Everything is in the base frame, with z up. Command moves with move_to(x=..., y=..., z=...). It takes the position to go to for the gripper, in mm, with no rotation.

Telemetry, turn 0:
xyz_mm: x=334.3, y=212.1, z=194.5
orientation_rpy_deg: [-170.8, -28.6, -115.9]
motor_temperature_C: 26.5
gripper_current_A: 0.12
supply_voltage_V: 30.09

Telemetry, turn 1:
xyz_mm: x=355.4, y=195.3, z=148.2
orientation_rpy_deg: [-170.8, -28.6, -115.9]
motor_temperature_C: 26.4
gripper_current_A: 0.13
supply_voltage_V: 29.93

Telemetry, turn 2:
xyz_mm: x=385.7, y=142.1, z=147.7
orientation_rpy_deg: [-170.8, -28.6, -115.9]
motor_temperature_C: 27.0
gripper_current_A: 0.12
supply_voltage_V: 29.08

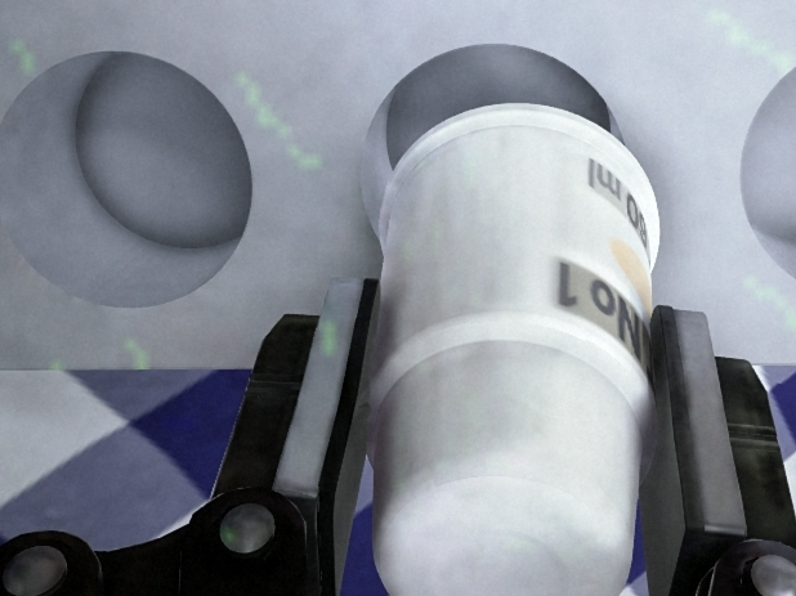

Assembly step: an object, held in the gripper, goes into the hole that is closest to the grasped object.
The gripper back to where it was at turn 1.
move_to(x=355.4, y=195.3, z=148.2)
